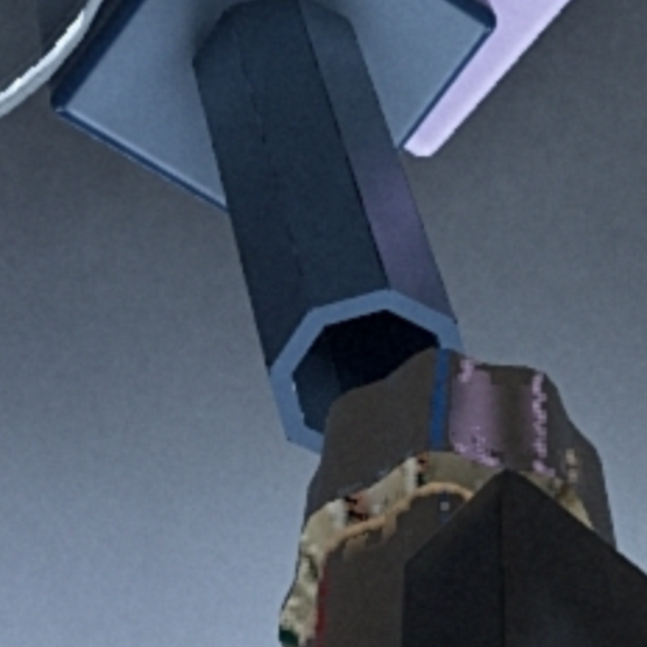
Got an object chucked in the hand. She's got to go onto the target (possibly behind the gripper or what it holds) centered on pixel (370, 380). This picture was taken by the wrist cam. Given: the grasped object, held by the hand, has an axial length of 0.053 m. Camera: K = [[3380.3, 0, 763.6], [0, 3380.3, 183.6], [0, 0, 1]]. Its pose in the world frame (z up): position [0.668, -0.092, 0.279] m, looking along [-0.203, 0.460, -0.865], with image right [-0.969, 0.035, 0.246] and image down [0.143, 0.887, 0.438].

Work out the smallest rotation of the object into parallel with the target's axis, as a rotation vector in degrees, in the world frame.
[-7, -9, 0]
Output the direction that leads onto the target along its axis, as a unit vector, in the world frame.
[0.00, 0.00, -1.00]
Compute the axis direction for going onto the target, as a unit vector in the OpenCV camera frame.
[-0.25, -0.44, 0.86]
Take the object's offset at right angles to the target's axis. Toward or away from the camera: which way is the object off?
Toward the camera
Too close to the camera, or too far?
Too close.
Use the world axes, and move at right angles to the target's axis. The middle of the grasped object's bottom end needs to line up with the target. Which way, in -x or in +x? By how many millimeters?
+x, 1.6 mm
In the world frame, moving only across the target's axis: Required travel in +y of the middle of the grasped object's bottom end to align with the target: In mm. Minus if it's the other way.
+8.0
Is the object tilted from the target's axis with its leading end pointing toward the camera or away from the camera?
Away
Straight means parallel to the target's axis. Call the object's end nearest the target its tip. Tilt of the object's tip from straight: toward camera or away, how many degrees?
Away, 9°
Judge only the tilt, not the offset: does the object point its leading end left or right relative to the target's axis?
Right
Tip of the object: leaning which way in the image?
Right
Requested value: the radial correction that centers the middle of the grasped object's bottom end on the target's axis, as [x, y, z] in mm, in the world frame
[1.6, 8.0, 0.0]
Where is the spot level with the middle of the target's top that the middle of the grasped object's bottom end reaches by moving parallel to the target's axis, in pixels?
(384, 268)
